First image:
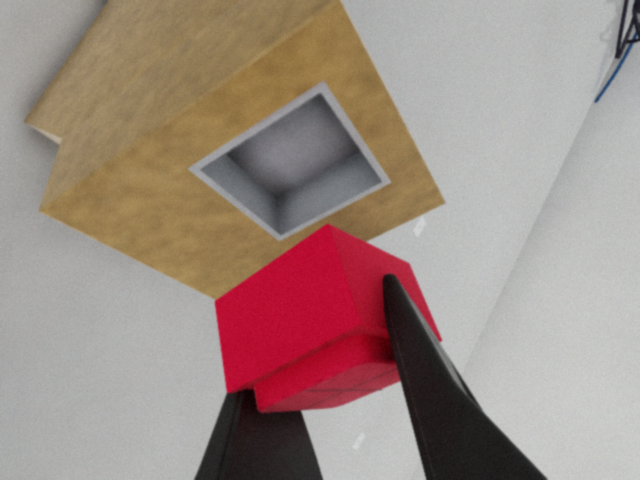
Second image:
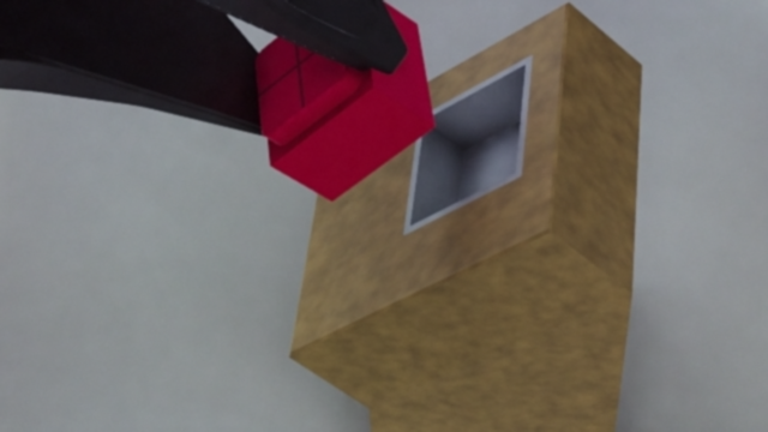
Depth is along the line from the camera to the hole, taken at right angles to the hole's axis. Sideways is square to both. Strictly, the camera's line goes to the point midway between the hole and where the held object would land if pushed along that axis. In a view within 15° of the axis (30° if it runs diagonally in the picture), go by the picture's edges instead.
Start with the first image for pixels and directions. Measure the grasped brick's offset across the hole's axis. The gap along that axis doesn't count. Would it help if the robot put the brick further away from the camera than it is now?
No
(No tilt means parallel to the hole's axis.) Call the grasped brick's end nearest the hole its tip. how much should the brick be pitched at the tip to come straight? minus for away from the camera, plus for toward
-6°
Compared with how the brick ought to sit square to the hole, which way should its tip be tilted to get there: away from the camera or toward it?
Away from the camera
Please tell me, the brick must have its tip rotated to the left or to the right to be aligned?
To the right.
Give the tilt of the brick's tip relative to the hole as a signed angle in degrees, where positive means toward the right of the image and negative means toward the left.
-4°
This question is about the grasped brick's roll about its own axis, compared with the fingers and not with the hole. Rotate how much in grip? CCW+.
-10°
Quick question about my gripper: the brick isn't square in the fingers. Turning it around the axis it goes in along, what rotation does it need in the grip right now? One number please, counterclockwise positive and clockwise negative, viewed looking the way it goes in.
-10°
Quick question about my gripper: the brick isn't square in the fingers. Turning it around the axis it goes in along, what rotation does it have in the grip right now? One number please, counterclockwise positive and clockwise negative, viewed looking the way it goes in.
10°
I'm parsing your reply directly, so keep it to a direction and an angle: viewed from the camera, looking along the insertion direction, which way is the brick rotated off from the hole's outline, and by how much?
counterclockwise 10°
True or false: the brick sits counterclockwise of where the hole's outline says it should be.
True.
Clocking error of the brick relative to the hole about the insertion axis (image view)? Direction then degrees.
CCW 10 deg
